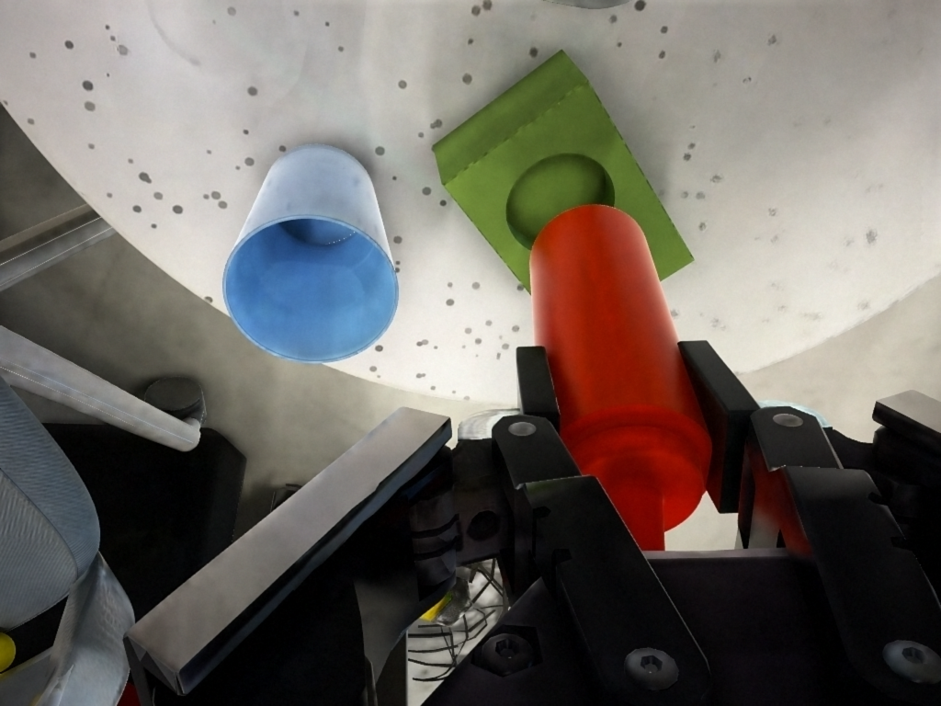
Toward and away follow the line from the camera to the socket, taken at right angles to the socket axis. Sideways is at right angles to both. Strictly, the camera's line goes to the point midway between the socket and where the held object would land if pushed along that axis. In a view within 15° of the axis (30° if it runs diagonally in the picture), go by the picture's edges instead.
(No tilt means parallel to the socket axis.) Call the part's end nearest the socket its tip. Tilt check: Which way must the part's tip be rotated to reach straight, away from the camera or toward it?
The tip must be rotated 4° toward the camera.
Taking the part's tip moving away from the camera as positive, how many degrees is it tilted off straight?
4°
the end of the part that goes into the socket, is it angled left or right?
right
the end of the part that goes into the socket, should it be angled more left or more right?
left
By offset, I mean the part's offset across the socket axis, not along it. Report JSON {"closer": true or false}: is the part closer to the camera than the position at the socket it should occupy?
{"closer": false}
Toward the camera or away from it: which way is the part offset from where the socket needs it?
Away
